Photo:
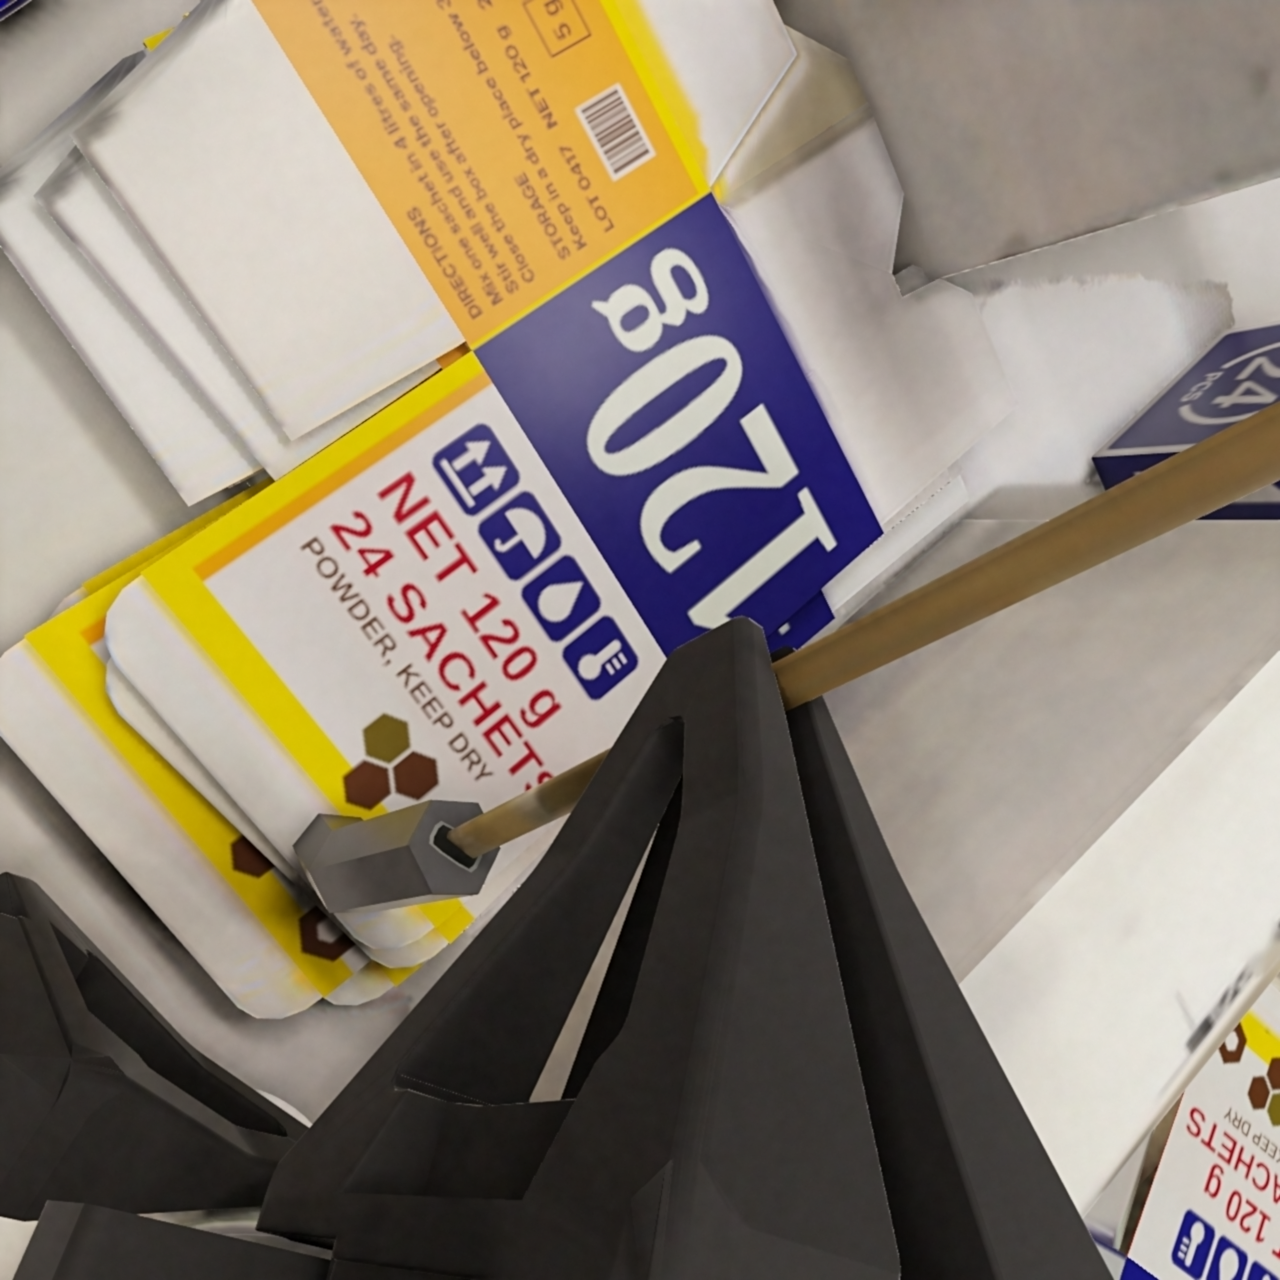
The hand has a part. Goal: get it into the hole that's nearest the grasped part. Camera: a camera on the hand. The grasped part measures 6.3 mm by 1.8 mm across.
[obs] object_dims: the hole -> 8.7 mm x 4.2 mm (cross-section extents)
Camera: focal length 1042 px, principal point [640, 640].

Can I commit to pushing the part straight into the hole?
Not yet. Swing the part's back end 7 degrees down in the image and 2 degrees closer to the camera, pivoting on its leading end. Turn it 5 degrees counterclockwise, as seen from its back end. Then push it straight in.
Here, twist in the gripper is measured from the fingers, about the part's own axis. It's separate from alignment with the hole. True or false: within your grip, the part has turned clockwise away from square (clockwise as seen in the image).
True
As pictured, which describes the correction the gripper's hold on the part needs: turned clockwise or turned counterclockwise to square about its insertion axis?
It needs to be turned counterclockwise.
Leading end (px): [462, 844]
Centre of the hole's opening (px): [456, 846]
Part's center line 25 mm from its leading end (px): [549, 801]
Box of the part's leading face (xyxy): [445, 828, 478, 860]
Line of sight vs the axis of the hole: 31 degrees
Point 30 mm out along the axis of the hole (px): [562, 821]
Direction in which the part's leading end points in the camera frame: [-0.63, 0.39, 0.67]
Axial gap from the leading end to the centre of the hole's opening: 1.1 mm
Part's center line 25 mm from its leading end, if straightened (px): [549, 823]
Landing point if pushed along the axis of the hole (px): [458, 845]
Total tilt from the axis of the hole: 8 degrees
